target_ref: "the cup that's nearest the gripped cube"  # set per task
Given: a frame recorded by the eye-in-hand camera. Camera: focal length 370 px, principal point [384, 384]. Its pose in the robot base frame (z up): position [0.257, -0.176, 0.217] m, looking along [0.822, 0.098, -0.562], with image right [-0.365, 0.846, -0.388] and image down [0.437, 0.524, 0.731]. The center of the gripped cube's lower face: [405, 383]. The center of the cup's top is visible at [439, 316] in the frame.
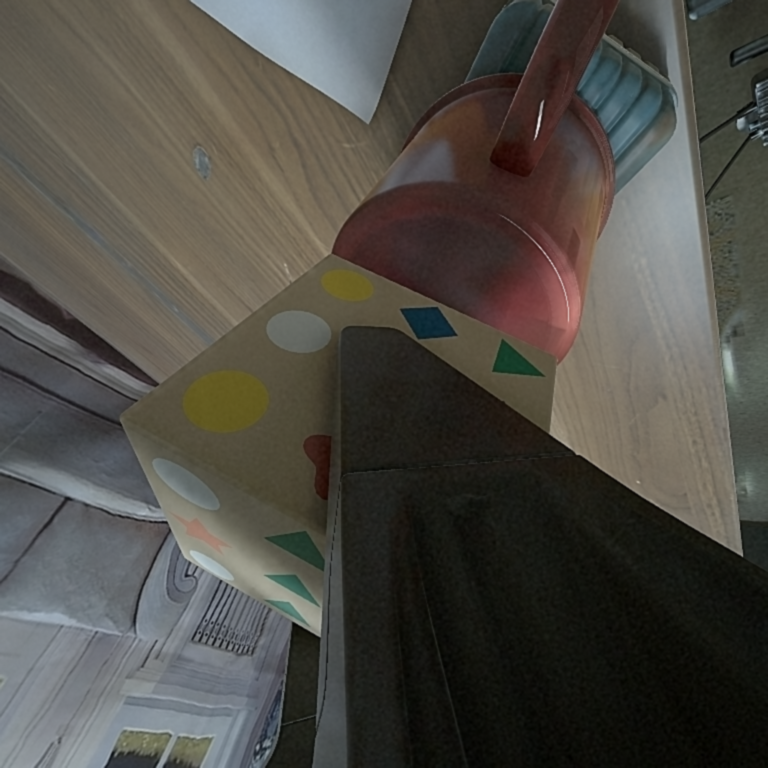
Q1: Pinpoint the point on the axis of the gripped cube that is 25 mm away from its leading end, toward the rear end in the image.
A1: [368, 450]
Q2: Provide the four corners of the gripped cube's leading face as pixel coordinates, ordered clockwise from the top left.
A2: [330, 250], [560, 355], [459, 479], [308, 401]
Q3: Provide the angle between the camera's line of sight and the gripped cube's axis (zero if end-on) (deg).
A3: 45
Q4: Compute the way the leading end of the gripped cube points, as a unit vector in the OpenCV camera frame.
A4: [0.38, -0.61, 0.69]
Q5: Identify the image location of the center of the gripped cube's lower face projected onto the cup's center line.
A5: [407, 383]
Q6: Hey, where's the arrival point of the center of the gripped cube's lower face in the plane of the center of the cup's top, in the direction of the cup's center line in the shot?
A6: [437, 317]
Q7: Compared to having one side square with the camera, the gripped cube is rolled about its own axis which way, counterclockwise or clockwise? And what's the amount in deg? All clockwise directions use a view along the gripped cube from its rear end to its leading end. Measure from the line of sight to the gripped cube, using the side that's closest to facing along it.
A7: 4 deg counterclockwise
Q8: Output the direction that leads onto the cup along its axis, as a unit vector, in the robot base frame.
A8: [0.00, 0.00, -1.00]
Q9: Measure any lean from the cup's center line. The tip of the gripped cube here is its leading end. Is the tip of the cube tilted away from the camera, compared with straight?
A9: Yes
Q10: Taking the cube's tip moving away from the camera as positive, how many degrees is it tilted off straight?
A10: 10°
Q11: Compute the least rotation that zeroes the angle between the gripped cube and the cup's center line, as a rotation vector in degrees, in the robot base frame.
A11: [-4, 9, 0]
